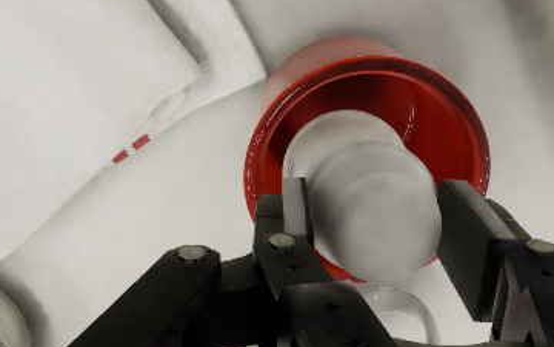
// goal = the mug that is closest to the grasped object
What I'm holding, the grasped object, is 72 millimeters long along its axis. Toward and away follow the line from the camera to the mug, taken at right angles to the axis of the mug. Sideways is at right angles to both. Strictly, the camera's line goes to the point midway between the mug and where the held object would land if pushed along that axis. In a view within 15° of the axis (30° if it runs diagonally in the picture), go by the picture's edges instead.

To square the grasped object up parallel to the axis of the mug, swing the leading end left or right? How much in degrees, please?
Right, 4 degrees
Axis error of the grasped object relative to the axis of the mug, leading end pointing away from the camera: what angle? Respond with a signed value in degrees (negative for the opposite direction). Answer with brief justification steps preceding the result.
If it were straight, the grasped object would be seen about 25° from end-on
It's seen about 14° from end-on
Its tail end leans 25 - 14 = 11° towards the camera, so its leading end points away from the camera
So: 11
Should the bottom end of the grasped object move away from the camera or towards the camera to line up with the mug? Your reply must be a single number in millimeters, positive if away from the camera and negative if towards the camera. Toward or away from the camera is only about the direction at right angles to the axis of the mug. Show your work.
Leading end at (345, 172), mug at (365, 179)
Gap along the axis ≈ 4.5 mm
Pushed straight in, it lands at (343, 167)
Its miss has a component of 19.2 px towards the camera
Scale that way ≈ 2.46 px/mm
Offset = 19.2 / 2.46 = 7.8 mm
So: 7.8
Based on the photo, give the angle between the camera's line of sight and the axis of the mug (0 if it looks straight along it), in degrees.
26 degrees
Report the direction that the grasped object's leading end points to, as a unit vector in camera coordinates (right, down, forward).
[0.02, -0.18, 0.98]
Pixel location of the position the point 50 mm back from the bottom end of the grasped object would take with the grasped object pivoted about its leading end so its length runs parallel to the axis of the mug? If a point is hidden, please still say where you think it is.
(370, 241)
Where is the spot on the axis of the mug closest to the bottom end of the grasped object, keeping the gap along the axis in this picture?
(367, 184)
